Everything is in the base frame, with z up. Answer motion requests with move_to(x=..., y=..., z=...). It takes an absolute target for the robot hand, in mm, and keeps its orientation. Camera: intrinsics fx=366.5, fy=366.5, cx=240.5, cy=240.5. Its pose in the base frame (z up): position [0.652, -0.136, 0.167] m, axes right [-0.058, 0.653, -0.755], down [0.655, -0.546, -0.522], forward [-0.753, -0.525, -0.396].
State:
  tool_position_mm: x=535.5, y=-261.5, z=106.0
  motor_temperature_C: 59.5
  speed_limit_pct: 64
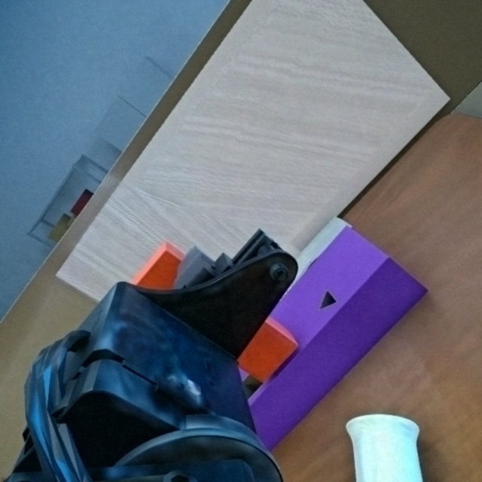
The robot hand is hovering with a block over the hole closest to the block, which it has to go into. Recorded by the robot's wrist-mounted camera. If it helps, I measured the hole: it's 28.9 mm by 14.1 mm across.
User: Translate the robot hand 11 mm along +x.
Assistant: move_to(x=546.5, y=-261.5, z=106.0)

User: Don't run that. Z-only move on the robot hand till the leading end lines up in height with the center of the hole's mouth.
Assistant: move_to(x=535.5, y=-261.5, z=101.9)
